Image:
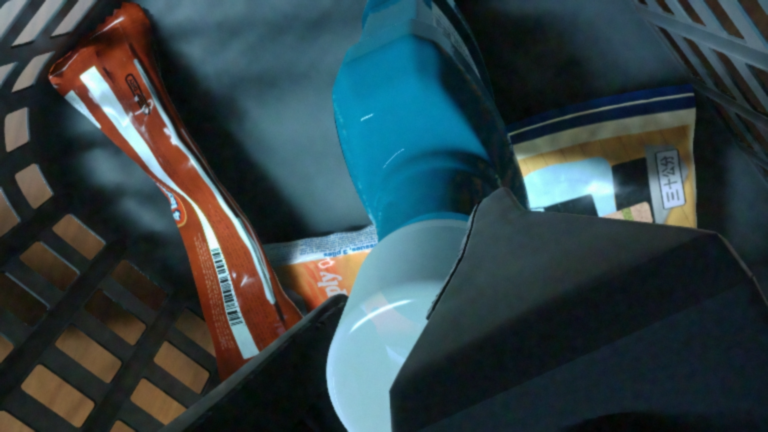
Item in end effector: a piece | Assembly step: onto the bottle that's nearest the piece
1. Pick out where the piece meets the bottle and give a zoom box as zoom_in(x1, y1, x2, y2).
zoom_in(330, 172, 590, 432)
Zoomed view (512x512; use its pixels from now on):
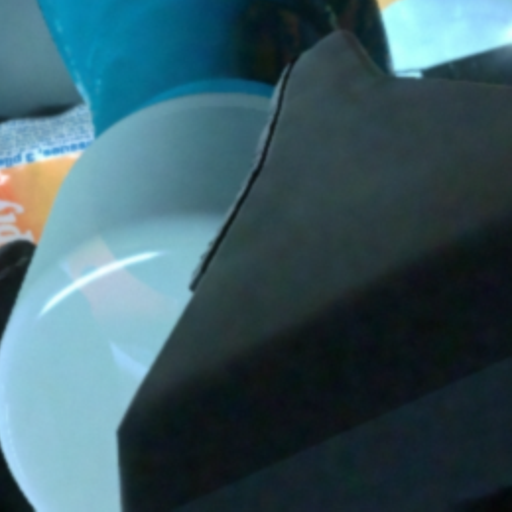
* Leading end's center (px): (224, 253)
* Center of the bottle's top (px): (224, 203)
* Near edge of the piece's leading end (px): (216, 88)
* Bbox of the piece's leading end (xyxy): [48, 89, 404, 402]
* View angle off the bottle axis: 32 degrees
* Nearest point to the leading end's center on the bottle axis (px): (226, 233)
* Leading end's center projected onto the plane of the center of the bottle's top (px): (222, 223)

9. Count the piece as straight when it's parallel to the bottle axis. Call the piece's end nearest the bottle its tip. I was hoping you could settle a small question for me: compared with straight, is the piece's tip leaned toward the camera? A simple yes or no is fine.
No

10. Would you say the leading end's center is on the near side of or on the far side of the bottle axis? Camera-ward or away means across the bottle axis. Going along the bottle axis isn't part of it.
Far side
